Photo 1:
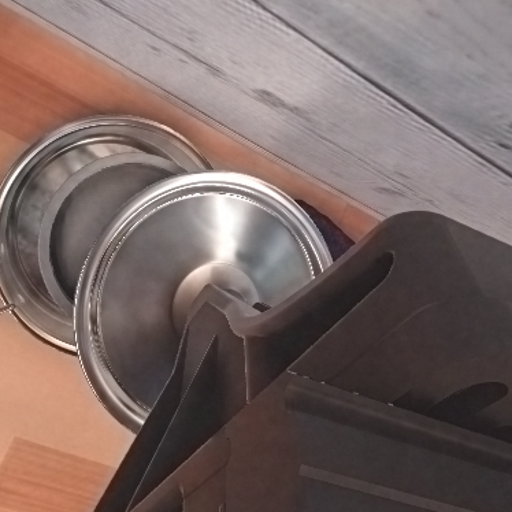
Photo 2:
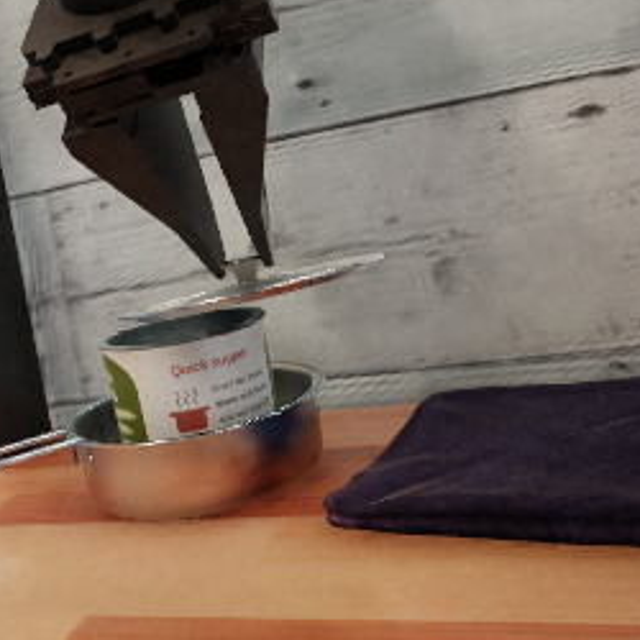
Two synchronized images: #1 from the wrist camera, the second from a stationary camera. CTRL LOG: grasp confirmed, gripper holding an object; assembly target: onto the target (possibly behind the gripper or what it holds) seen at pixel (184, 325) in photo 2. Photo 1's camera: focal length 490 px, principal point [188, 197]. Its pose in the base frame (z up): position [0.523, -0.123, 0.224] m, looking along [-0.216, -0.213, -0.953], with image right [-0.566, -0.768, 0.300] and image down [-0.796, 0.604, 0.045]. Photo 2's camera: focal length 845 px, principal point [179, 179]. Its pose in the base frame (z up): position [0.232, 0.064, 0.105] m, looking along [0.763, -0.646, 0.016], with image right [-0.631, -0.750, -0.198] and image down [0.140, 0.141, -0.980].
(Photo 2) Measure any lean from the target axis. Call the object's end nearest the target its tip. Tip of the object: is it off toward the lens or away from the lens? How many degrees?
Toward the lens, 5°
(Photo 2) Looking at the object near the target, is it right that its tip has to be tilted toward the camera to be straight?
No
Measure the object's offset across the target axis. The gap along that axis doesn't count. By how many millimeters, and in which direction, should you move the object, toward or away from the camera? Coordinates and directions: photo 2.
19 mm away from the camera
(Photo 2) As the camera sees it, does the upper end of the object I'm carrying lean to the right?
No
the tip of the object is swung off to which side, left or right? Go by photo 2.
right
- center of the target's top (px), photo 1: [138, 248]
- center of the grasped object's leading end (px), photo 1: [213, 307]
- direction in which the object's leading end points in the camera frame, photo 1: [-0.26, 0.04, 0.96]
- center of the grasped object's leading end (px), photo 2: [251, 295]
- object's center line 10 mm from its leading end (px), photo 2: [244, 267]
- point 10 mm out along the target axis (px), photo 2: [178, 299]
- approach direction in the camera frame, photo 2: [0.20, 0.98, -0.02]
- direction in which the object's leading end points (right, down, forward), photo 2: [0.24, 0.97, -0.10]
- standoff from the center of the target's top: 9 mm
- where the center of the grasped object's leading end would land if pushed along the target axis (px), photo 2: [256, 319]
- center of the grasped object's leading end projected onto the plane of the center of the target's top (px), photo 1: [205, 301]
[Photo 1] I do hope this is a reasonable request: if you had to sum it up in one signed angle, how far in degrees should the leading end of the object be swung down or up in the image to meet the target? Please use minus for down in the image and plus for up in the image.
+5°
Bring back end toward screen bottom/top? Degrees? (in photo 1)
Toward screen bottom, 5°
